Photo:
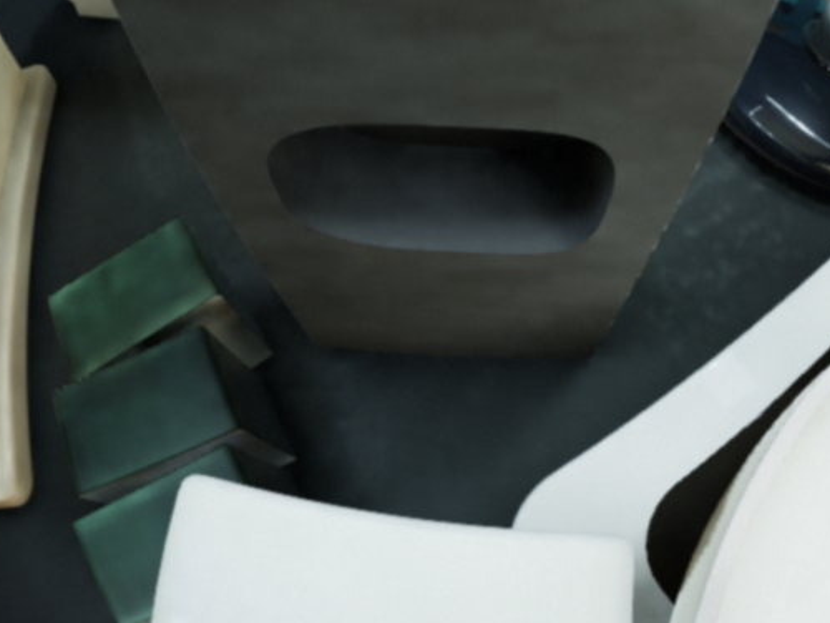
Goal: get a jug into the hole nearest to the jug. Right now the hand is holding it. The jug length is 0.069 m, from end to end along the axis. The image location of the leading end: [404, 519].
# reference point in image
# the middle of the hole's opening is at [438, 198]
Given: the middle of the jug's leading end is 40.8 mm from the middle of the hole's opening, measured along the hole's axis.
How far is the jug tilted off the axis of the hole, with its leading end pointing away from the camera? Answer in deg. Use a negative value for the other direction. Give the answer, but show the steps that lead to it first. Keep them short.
If it were straight, the jug would be seen about 89° from end-on
It's seen about 89° from end-on
Its back end leans 89 - 89 = 0°
Final answer: 0

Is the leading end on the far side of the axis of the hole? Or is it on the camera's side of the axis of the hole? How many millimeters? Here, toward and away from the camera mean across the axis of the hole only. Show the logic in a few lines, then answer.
Leading end at [404, 519], hole at [438, 198]
Gap along the axis ≈ 40.8 mm
Pushed straight in, it lands at [431, 172]
Its miss has a component of 25.3 px towards the camera
Scale that way ≈ 4.27 px/mm
Offset = 25.3 / 4.27 = 5.9 mm
Final answer: 5.9 mm to the camera's side

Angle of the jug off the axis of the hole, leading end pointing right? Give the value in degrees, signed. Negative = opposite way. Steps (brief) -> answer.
Leading end at [404, 519]
10 mm back along its center line: [393, 616]
If it were straight, that would be at [401, 616]
The difference has a component of 7.2 px left
At about 10.74 px/mm, that's 7.2 / 10.74 = 0.7 mm
Its back end leans asin(0.7 / 10) = 4° that way, so its leading end points right
Final answer: 4

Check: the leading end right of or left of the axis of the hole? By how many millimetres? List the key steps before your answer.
Leading end at [404, 519], hole at [438, 198]
Gap along the axis ≈ 40.8 mm
Pushed straight in, it lands at [431, 172]
Its miss has a component of 9.0 px left
Scale that way ≈ 7.76 px/mm
Offset = 9.0 / 7.76 = 1.2 mm
Final answer: 1.2 mm left
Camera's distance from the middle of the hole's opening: 7.9 cm
